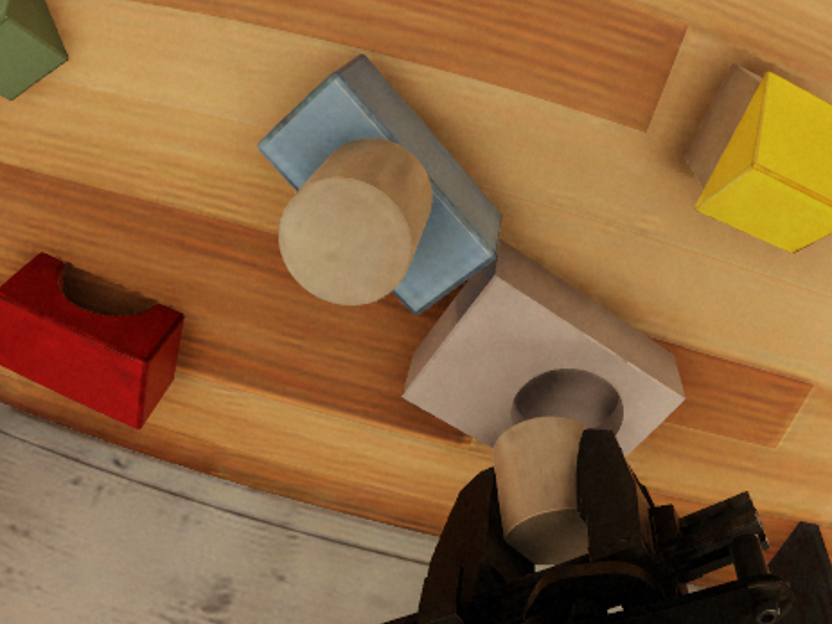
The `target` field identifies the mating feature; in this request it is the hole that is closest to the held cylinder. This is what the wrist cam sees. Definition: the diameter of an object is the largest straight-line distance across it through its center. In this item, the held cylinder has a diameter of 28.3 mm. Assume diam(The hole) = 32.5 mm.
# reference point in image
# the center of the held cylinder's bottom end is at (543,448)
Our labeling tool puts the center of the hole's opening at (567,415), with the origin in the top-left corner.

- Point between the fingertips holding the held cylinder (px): (552,477)
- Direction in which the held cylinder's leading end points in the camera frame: [-0.17, -0.70, 0.69]
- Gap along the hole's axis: 12 mm
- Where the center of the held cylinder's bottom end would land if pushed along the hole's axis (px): (543,421)
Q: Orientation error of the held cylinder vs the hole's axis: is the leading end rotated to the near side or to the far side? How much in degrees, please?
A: 13.1 degrees to the near side
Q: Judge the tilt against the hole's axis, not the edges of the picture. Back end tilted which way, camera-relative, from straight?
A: Away from the camera.
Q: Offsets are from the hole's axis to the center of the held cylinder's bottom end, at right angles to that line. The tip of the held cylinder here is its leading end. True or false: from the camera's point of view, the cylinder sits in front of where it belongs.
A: False
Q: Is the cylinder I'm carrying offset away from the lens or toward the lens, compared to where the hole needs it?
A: It's offset away from the lens.
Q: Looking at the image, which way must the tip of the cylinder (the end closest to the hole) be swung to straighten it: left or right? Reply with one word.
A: right
